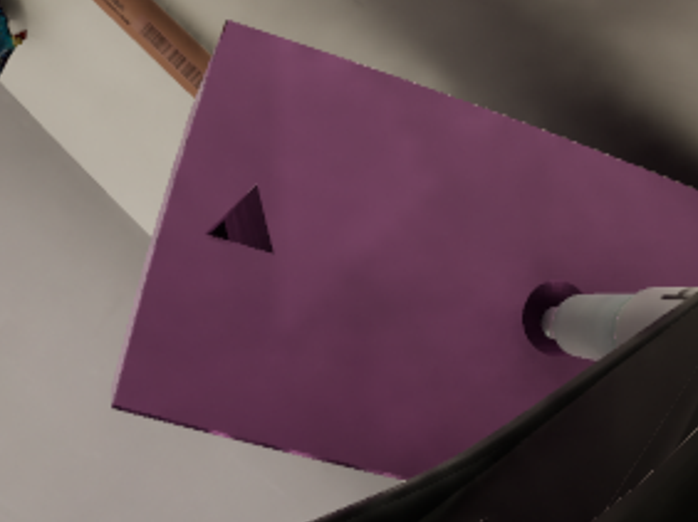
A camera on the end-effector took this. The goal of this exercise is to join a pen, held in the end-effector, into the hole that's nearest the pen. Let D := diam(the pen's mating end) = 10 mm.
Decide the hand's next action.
Tilt the pen's rear end 3 degrees toward the top of the picture and 4 degrees further from the camera, pivoting on its leading end. Move the pen 1.9 mm further from the camera. Then push it straight in.
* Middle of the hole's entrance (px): (557, 318)
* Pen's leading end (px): (546, 321)
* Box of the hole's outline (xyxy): [522, 280, 591, 356]
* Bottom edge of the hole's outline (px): (559, 356)
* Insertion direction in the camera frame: [-0.38, -0.02, 0.92]

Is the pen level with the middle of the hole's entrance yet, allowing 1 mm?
Yes
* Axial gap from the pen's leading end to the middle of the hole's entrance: 0.5 mm
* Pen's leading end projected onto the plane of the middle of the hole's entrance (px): (544, 321)
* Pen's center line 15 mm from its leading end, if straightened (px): (596, 319)
